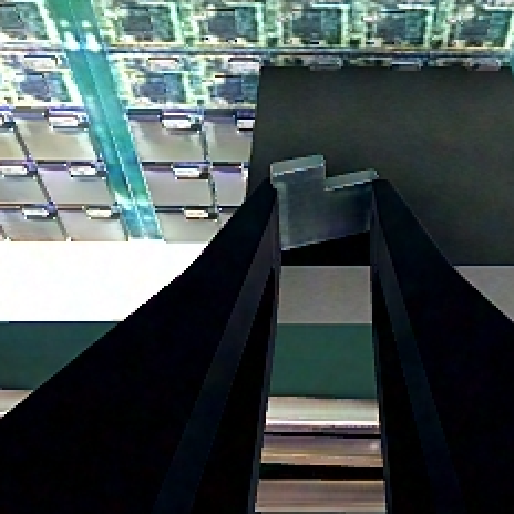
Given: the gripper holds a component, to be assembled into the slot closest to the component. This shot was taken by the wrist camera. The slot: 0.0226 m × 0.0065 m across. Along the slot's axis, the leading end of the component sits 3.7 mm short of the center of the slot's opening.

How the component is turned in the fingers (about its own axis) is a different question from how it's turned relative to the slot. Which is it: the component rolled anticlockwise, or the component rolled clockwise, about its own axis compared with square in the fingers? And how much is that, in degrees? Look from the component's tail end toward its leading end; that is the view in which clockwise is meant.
Anticlockwise, 15°

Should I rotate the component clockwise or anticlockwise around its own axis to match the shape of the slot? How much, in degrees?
Clockwise, 15°

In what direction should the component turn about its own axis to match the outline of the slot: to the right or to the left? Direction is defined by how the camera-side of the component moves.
Left

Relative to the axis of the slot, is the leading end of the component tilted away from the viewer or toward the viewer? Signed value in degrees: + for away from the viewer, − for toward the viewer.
-8

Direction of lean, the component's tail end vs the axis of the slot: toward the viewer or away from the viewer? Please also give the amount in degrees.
Away, 8°

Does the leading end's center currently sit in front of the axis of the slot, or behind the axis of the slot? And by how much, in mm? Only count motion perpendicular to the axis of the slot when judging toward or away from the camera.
In front, 2.5 mm

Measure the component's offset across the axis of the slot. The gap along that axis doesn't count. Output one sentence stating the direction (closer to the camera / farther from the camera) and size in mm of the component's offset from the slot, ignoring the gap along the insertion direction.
The component is 2.5 mm closer to the camera.

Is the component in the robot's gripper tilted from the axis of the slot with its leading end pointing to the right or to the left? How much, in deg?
0°

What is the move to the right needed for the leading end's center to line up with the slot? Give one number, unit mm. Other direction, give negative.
3.7

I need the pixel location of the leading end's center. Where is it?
(326, 236)

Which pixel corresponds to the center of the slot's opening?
(345, 234)

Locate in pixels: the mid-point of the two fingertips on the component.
(326, 204)

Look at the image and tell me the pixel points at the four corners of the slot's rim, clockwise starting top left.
(287, 219), (403, 219), (406, 250), (285, 250)

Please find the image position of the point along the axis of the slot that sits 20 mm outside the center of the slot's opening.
(347, 172)

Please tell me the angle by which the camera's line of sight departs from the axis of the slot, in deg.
30°

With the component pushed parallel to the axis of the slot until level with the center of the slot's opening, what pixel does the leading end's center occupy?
(326, 246)
